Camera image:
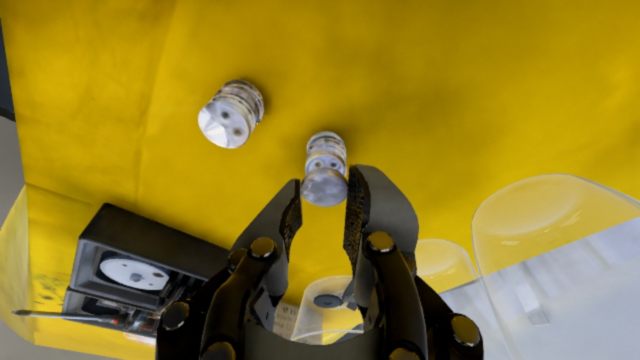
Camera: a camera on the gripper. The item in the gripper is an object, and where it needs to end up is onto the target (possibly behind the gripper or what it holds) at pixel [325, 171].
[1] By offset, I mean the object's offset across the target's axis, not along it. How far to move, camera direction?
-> 6 mm away from the camera.
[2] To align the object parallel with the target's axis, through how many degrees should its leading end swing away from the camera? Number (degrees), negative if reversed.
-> 2
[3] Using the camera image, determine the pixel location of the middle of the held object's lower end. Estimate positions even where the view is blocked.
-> [325, 183]
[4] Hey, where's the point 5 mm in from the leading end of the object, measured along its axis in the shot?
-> [324, 189]
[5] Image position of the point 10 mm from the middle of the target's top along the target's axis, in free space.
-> [325, 182]
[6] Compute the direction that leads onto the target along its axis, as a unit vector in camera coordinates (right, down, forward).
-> [0.03, -0.67, 0.74]
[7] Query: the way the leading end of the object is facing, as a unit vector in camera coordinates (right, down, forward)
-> [0.05, -0.69, 0.72]
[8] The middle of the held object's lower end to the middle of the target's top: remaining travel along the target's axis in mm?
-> 17 mm
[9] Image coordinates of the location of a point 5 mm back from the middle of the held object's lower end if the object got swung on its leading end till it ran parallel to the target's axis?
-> [324, 189]
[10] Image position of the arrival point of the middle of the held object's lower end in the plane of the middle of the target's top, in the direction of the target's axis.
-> [325, 164]
